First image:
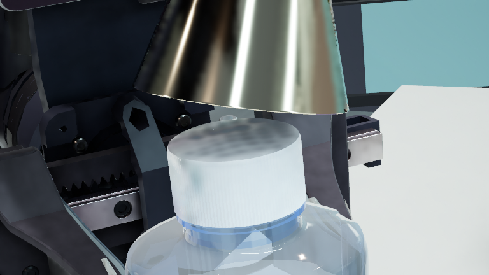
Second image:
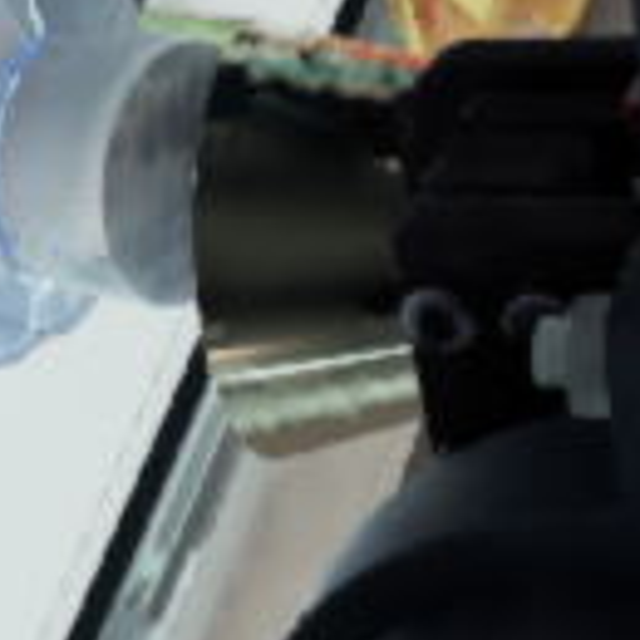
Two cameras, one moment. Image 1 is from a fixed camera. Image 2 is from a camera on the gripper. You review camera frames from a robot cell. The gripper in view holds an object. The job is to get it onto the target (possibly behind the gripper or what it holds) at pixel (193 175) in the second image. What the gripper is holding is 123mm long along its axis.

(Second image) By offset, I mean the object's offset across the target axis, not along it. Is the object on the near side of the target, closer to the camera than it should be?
No
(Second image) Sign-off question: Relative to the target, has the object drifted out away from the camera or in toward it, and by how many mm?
Out away from the camera, 3.1 mm
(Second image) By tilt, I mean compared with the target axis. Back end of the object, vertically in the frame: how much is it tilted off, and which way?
11°, up
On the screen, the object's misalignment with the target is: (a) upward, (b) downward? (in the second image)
(b) downward
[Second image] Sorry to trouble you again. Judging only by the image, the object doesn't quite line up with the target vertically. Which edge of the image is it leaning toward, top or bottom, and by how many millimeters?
Bottom, 5.8 mm
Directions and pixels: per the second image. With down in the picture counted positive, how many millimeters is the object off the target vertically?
5.8 mm
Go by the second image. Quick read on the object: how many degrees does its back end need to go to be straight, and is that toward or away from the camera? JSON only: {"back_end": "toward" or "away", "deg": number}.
{"back_end": "toward", "deg": 12}
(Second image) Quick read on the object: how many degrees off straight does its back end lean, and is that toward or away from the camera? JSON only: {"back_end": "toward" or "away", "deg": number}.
{"back_end": "away", "deg": 12}
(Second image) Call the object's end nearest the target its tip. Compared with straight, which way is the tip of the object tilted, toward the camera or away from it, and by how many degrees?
Toward the camera, 12°
